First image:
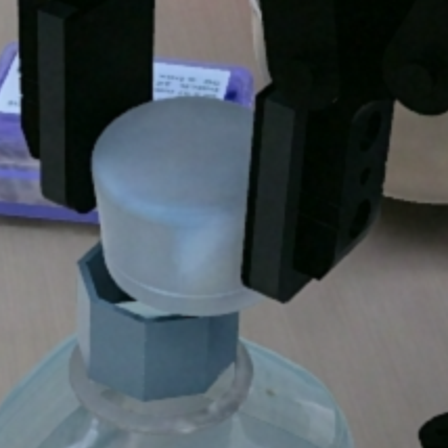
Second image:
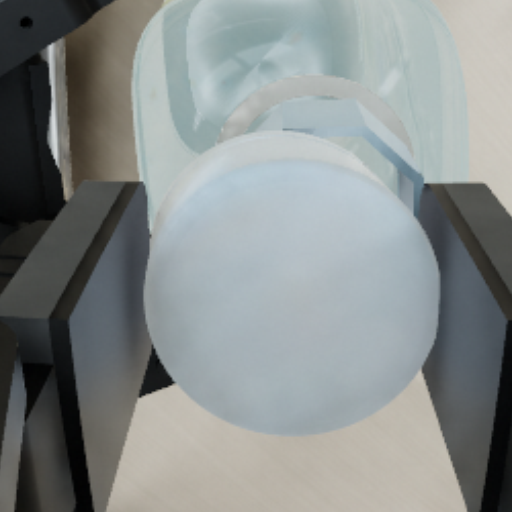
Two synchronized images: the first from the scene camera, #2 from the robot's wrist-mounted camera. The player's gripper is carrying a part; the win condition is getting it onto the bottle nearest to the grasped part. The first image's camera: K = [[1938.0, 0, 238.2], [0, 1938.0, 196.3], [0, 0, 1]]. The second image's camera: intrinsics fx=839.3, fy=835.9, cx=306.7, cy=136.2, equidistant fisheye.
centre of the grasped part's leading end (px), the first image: (201, 249)
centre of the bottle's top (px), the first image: (160, 271)
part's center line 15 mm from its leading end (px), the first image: (200, 179)
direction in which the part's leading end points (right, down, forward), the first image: [0.00, 0.76, 0.65]
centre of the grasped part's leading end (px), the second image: (277, 255)
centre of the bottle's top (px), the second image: (326, 221)
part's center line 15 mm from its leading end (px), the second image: (277, 295)
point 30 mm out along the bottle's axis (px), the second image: (341, 325)
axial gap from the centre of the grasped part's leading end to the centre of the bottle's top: 6 mm
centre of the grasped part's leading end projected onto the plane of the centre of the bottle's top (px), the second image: (277, 238)
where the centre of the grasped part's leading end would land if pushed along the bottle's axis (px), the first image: (199, 278)

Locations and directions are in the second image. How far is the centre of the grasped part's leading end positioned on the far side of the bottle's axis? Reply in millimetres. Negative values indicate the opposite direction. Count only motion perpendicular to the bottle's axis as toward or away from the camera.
2

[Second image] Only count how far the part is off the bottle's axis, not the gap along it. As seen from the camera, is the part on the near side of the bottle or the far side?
far

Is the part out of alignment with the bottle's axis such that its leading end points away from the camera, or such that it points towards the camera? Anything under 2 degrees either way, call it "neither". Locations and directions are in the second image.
away

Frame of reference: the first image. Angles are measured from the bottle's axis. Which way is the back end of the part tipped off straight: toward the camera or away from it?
The back end is tipped toward the camera.
